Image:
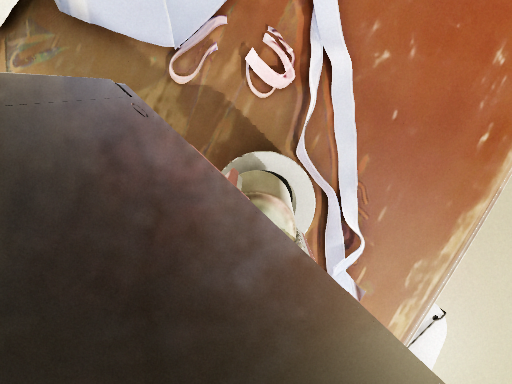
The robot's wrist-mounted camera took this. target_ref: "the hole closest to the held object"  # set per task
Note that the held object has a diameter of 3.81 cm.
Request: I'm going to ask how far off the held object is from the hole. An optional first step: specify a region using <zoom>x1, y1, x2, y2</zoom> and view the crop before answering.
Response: <zoom>220, 160, 350, 290</zoom>
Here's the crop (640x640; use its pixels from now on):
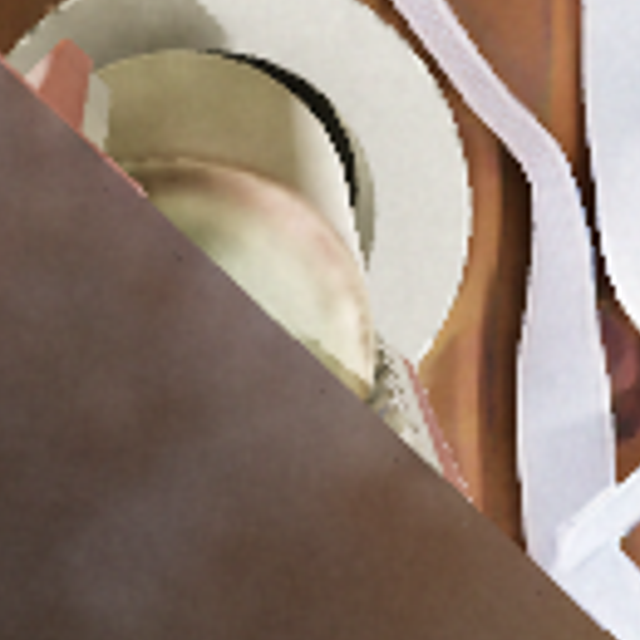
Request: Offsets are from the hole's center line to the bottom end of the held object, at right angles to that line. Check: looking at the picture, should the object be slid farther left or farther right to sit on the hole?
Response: Farther right
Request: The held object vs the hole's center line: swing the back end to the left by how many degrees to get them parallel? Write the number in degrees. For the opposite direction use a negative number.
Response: -0.8
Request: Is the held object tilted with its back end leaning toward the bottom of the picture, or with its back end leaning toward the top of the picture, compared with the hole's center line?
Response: down
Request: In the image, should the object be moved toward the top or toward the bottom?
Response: Bottom
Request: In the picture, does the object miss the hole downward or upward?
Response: It misses upward in the picture.
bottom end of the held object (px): (179, 210)
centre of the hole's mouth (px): (211, 215)
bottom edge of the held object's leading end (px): (180, 363)
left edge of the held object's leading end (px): (13, 209)
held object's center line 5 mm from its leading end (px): (178, 224)
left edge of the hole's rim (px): (47, 215)
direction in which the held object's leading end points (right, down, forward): [0.02, -0.30, 0.95]
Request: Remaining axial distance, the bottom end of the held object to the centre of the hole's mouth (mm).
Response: Can't tell exactly from nearly end-on: probably 0 to 16 mm. A side view would settle it.
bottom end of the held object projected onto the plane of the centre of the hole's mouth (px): (180, 202)
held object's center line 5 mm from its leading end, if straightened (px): (179, 216)
